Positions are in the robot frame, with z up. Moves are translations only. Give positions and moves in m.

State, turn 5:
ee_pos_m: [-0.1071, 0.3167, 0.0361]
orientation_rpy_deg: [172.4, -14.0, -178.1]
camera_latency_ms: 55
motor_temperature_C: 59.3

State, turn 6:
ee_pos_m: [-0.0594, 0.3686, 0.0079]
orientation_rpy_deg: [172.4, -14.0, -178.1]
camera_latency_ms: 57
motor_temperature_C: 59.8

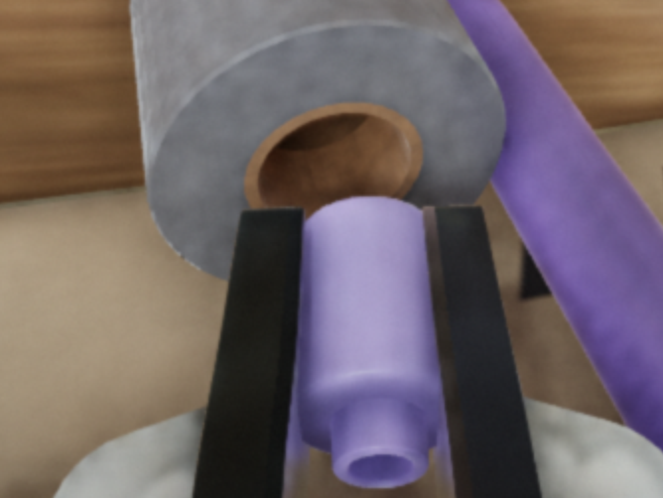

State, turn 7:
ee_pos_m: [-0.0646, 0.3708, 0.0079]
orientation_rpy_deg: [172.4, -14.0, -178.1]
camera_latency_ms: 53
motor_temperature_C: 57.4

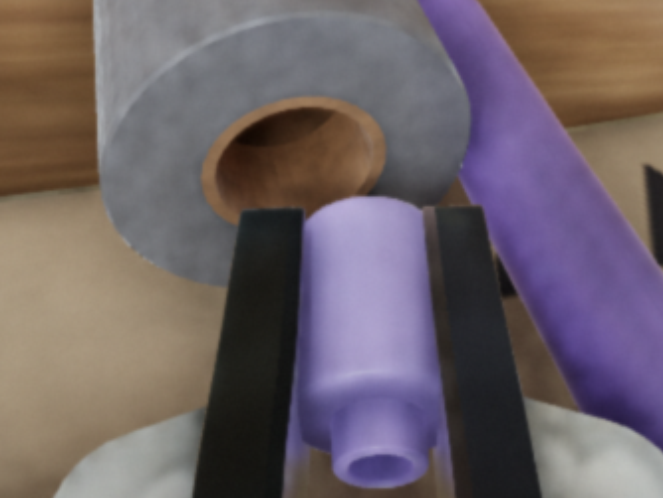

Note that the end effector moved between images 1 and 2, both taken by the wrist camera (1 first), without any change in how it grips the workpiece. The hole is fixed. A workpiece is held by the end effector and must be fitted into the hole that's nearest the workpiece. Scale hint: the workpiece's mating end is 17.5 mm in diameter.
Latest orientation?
[172.4, -14.0, -178.1]
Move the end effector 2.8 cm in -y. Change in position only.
[0.0000, -0.0280, 0.0000]
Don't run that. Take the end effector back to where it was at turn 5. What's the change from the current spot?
[-0.0425, -0.0541, 0.0282]
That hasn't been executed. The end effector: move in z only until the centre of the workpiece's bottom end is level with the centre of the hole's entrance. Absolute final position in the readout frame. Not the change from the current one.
[-0.0646, 0.3708, -0.0083]
